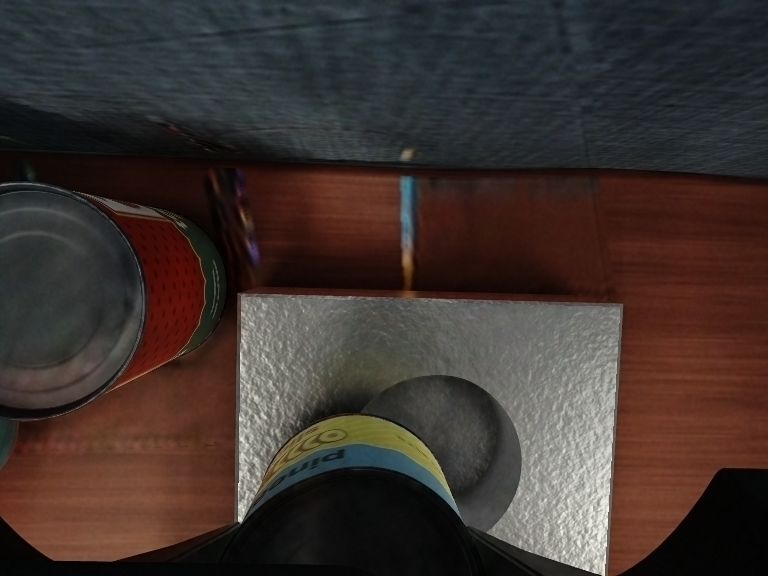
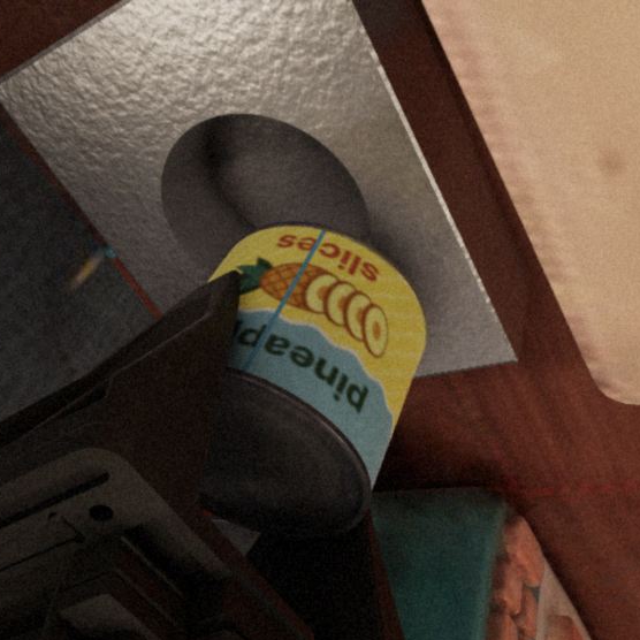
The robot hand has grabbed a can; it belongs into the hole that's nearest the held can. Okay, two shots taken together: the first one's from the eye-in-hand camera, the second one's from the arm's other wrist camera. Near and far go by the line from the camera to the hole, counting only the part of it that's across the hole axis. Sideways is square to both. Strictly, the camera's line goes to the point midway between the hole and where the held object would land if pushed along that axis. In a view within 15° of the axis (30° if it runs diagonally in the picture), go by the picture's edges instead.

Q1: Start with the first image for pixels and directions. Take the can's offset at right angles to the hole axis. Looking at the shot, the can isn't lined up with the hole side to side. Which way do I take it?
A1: Right
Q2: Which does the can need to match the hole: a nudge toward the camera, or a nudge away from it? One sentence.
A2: It needs a nudge toward the camera.
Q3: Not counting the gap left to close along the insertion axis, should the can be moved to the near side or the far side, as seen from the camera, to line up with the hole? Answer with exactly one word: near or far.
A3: near
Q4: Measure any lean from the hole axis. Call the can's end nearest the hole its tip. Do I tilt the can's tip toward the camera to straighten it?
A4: Yes.
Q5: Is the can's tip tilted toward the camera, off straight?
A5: No.
